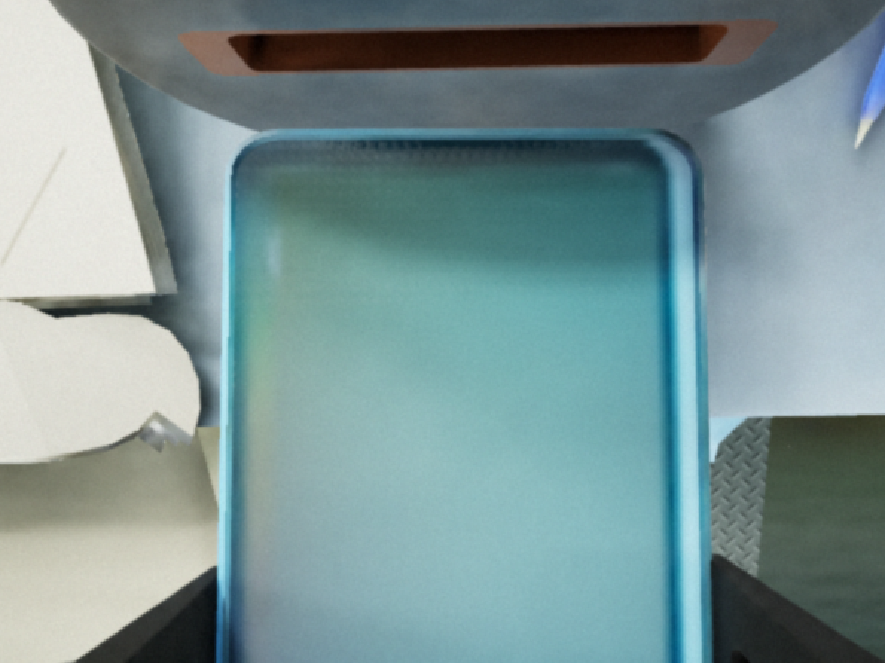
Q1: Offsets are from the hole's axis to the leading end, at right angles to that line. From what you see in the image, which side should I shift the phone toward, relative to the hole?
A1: The right
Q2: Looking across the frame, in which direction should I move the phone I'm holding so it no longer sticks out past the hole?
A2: To the right.
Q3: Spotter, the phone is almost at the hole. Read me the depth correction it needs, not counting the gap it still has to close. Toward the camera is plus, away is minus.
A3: +3.8 mm
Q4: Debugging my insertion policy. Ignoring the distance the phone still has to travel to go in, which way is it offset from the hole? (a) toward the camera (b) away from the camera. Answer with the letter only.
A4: b
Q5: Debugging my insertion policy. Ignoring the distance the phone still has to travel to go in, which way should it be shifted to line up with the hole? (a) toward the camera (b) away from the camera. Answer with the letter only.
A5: a
